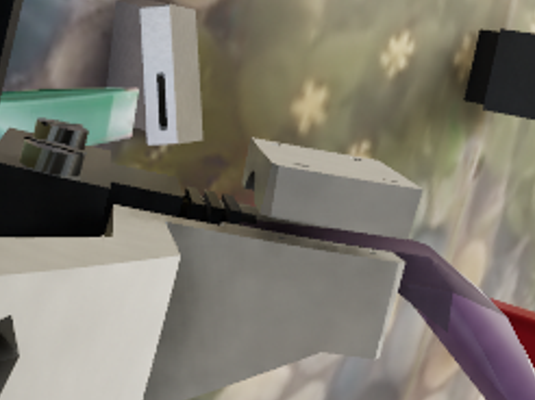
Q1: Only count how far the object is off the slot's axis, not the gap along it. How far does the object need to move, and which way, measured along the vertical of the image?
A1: 3.1 mm toward the top
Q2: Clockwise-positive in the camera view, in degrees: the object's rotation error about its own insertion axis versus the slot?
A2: 14°
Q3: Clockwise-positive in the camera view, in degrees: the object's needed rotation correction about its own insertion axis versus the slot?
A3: -14°
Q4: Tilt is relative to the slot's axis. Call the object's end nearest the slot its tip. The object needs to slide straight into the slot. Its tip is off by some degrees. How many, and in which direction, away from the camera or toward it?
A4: 4 degrees, toward the camera.
